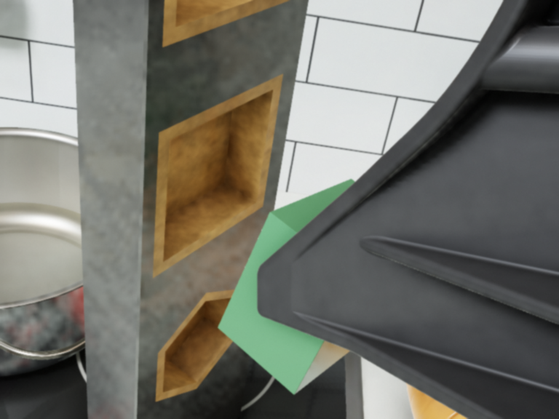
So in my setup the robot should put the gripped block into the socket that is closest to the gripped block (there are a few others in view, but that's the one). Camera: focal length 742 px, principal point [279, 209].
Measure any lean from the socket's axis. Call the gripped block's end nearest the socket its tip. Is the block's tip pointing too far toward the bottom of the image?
No
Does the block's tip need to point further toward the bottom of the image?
Yes
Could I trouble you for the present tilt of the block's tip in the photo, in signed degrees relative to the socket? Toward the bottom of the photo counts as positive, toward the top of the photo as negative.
-6.3°
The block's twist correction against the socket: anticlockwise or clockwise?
The twist correction is anticlockwise.
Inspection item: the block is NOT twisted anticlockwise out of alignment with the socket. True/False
True
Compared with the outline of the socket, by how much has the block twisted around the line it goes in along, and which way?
Clockwise, 12.5°.
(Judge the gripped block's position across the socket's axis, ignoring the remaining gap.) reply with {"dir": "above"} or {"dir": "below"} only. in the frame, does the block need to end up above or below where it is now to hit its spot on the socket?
{"dir": "above"}
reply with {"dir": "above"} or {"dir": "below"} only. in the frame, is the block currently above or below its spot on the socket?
{"dir": "below"}
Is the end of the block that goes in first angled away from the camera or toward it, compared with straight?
toward
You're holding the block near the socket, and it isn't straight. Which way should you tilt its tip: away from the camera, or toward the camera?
away
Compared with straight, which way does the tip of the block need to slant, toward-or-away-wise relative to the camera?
Away from the camera
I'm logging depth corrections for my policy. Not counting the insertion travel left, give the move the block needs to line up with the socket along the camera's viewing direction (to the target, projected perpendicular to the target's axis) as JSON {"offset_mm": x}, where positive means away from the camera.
{"offset_mm": -4.9}
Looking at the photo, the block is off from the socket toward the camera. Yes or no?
No
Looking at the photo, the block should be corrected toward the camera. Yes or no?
Yes
